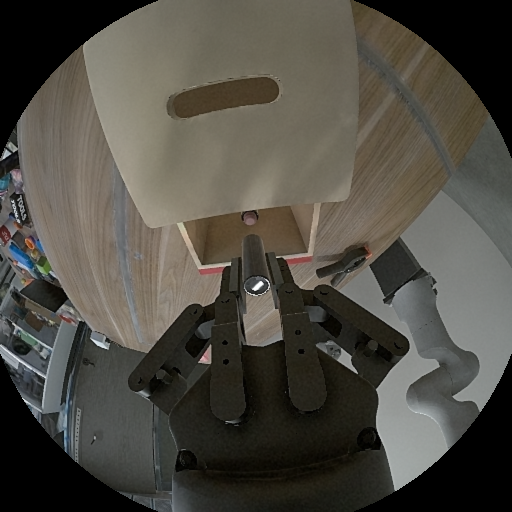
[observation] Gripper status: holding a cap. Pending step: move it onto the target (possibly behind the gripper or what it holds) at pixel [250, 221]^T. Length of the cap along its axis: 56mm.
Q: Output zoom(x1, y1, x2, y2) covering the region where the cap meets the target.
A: zoom(200, 200, 300, 300)
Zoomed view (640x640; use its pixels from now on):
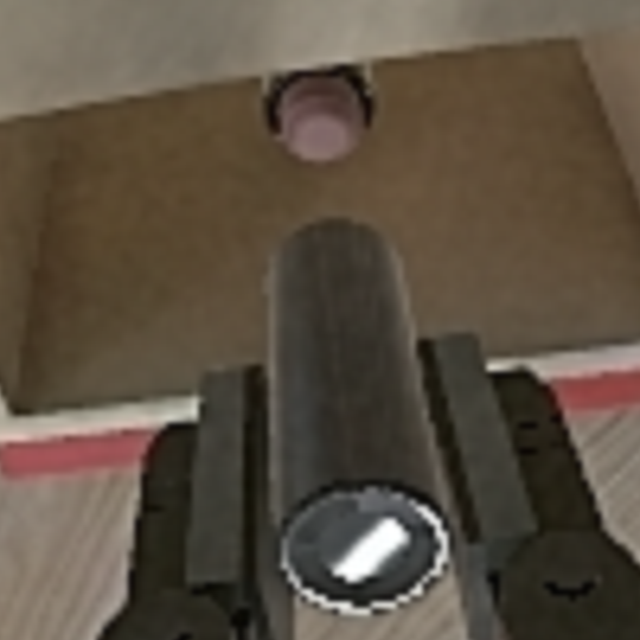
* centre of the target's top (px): (322, 139)
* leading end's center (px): (334, 278)
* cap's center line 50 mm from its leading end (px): (360, 512)
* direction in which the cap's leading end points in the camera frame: [-0.07, -0.54, 0.84]
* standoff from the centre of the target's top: 12.6 mm
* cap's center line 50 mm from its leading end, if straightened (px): (359, 584)
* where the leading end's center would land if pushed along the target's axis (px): (330, 220)
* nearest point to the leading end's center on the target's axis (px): (326, 195)
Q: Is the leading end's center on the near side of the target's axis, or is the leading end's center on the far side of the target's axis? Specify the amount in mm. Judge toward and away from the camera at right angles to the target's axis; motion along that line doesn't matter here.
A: far side, 14.8 mm
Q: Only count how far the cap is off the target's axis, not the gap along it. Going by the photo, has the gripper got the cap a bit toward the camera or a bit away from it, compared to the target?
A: A bit away from the camera, 14.8 mm.
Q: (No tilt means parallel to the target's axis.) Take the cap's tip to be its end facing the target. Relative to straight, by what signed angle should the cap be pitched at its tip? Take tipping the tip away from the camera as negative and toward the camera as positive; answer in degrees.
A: +14°
